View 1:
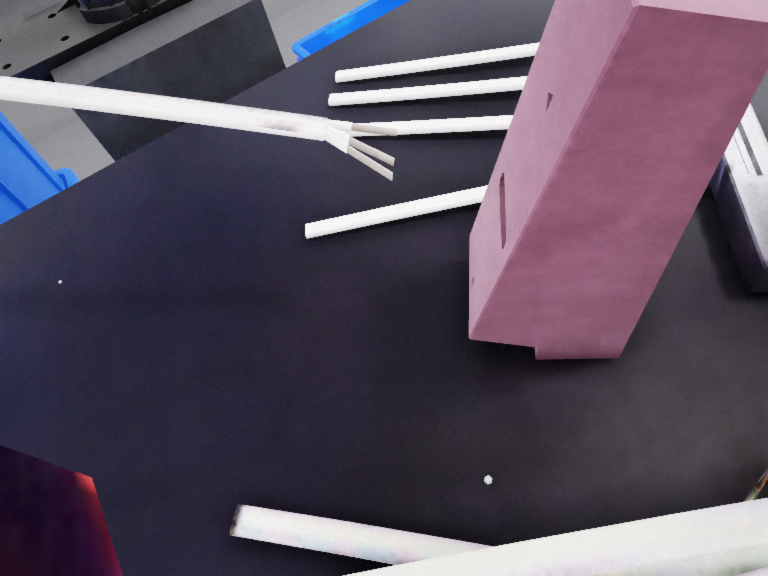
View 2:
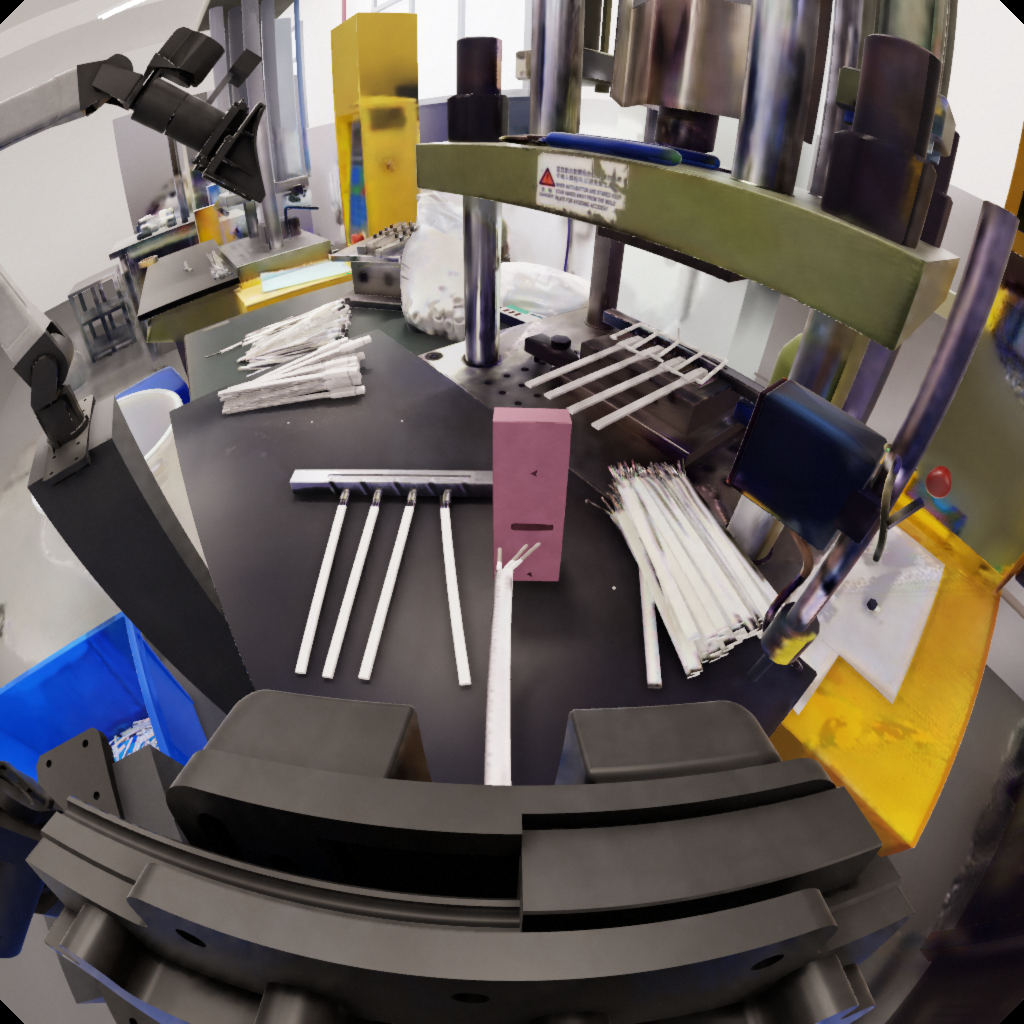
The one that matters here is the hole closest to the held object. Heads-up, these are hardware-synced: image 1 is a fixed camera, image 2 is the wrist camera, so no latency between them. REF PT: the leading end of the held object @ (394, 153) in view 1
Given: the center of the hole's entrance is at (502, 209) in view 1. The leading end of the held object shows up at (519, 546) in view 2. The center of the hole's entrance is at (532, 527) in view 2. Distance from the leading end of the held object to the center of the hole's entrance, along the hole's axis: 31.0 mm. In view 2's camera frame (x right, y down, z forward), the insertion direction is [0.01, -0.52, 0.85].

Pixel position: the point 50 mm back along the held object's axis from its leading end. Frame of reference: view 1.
(206, 131)
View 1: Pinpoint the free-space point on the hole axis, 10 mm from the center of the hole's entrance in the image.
(466, 205)
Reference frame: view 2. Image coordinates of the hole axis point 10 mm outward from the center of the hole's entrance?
(532, 536)
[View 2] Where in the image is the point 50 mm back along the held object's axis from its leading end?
(520, 610)
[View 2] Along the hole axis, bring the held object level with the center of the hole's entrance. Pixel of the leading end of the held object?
(519, 516)
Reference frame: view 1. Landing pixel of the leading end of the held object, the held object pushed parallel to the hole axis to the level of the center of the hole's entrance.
(509, 168)
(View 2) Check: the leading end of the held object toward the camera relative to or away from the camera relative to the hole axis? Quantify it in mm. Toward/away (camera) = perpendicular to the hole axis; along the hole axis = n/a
Toward, 8.1 mm
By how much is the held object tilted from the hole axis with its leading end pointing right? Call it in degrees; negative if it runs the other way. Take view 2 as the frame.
-0.7
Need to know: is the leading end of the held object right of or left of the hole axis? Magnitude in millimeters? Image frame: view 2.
Left, 7.5 mm
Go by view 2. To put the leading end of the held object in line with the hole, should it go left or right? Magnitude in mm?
Right, 7.5 mm
